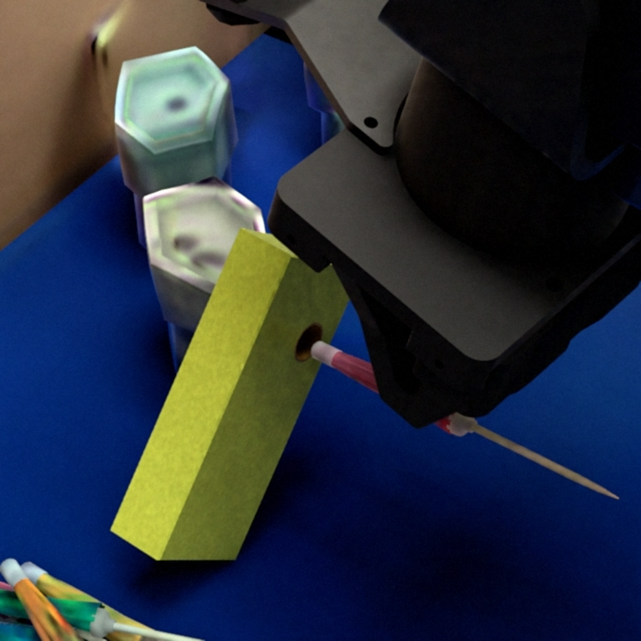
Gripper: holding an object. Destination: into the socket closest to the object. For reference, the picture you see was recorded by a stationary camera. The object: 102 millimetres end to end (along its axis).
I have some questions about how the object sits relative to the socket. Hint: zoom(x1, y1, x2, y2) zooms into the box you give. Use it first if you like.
zoom(270, 300, 410, 440)
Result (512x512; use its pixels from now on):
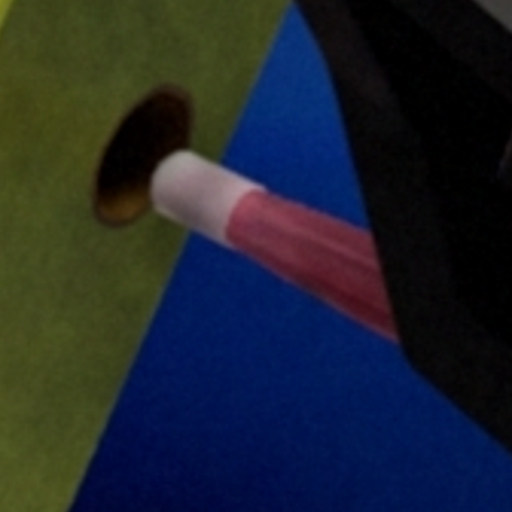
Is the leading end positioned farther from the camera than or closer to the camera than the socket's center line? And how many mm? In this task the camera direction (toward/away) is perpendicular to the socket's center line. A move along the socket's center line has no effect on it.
farther, 1.6 mm
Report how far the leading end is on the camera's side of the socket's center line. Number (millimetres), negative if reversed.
-1.6
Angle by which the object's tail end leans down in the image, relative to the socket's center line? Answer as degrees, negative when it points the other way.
-2
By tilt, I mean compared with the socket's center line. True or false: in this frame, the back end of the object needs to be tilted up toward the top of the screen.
False
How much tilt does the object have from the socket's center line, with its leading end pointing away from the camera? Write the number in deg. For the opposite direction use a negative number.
+4
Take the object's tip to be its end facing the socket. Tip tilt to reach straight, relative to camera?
4° toward the camera.
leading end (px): (164, 177)
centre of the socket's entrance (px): (142, 156)
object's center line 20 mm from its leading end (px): (367, 278)
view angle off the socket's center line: 60°
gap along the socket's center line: 1.6 mm
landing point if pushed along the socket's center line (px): (148, 168)
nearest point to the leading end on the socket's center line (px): (159, 165)
